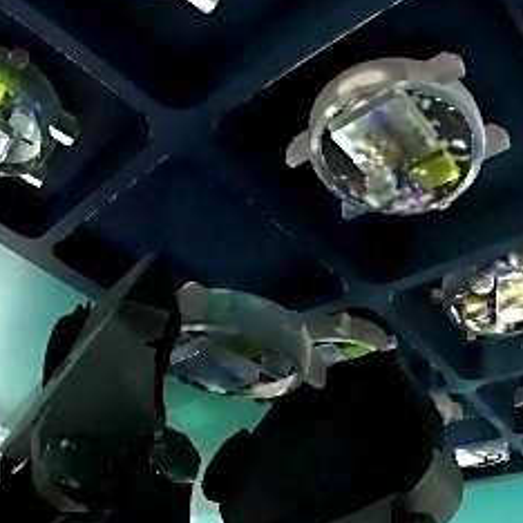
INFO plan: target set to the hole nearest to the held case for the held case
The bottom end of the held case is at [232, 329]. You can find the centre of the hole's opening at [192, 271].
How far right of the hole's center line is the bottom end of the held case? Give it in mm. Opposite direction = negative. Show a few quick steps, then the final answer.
Leading end at [232, 329], hole at [192, 271]
Gap along the axis ≈ 20.5 mm
Pushed straight in, it lands at [246, 259]
Its miss has a component of 50.0 px right
Scale that way ≈ 3.81 px/mm
Offset = 50.0 / 3.81 = 13.1 mm
Final answer: 13.1

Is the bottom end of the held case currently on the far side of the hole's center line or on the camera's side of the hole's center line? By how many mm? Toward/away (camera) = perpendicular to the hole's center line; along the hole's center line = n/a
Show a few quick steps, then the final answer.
Leading end at [232, 329], hole at [192, 271]
Gap along the axis ≈ 20.5 mm
Pushed straight in, it lands at [246, 259]
Its miss has a component of 23.4 px towards the camera
Scale that way ≈ 2.2 px/mm
Offset = 23.4 / 2.2 = 10.6 mm
Final answer: Camera's side, 10.6 mm
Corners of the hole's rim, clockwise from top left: [47, 251], [182, 146], [355, 294], [199, 345]
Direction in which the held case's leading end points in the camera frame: [0.20, -0.82, 0.53]
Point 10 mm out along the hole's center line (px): [184, 301]
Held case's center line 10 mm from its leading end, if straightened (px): [225, 368]
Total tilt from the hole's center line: 0°
